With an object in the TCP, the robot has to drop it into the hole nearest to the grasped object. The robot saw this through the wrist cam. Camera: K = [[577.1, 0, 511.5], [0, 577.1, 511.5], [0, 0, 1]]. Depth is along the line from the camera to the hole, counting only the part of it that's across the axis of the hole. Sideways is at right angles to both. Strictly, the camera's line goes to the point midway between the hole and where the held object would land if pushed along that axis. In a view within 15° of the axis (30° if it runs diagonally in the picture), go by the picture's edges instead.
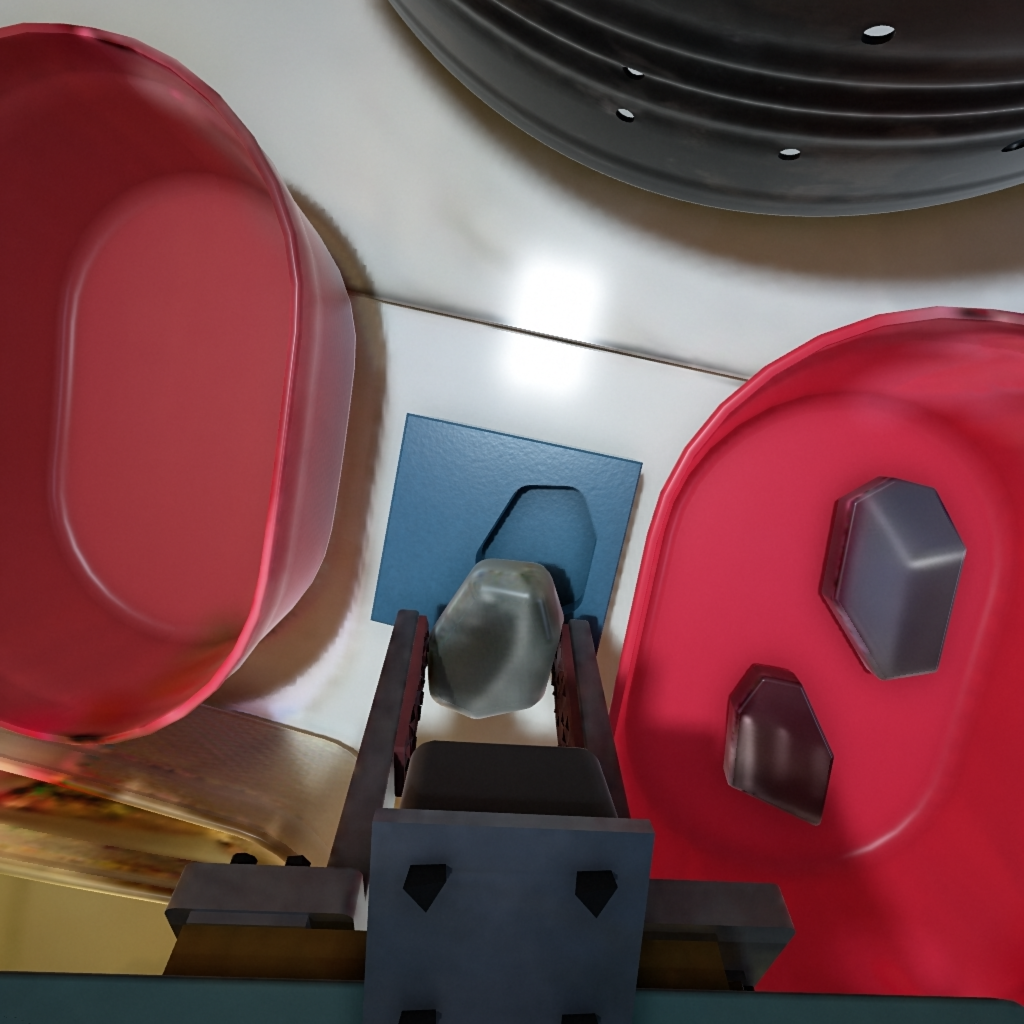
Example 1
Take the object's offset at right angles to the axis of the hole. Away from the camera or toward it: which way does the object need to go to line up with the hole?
toward

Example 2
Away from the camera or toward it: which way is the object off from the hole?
away

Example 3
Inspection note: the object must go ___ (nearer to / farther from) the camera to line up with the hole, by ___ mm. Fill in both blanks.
Nearer to, 17.4 mm

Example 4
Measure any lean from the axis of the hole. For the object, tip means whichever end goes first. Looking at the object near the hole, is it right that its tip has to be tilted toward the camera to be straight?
No
